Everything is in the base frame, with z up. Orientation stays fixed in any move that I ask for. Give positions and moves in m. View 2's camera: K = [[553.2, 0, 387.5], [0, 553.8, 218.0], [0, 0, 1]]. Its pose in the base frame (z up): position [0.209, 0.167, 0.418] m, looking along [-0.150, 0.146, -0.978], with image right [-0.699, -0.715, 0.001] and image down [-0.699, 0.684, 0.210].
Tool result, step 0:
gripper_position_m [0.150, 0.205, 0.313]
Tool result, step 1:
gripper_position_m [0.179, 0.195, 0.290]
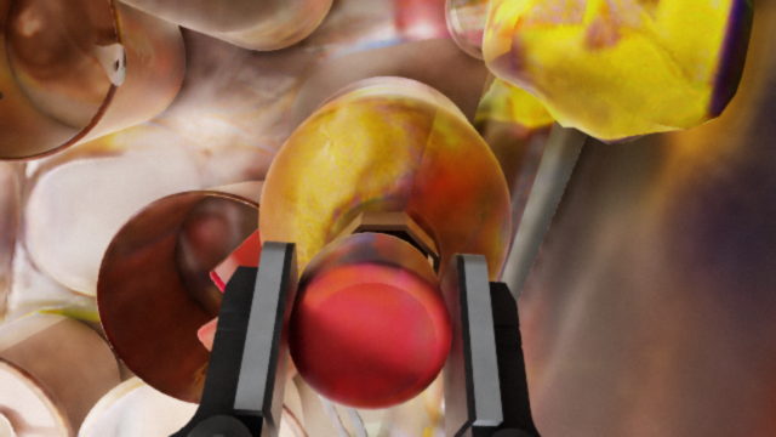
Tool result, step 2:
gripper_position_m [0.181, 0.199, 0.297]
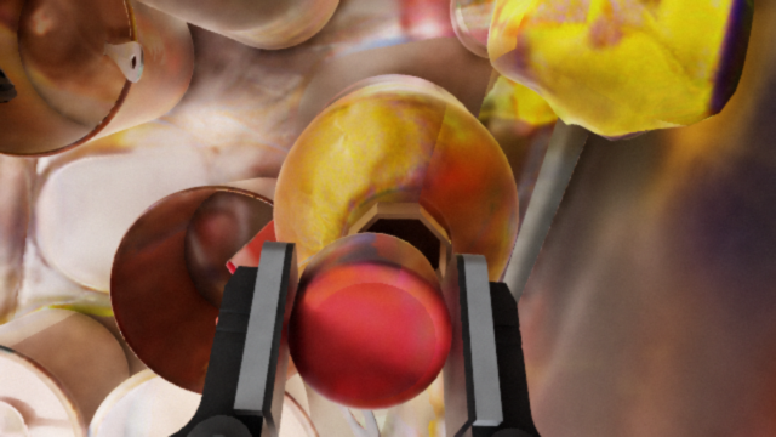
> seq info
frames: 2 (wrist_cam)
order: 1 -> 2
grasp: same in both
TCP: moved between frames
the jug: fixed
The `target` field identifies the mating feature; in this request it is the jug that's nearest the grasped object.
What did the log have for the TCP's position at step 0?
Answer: [0.150, 0.205, 0.313]

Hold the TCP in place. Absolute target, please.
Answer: [0.181, 0.199, 0.297]
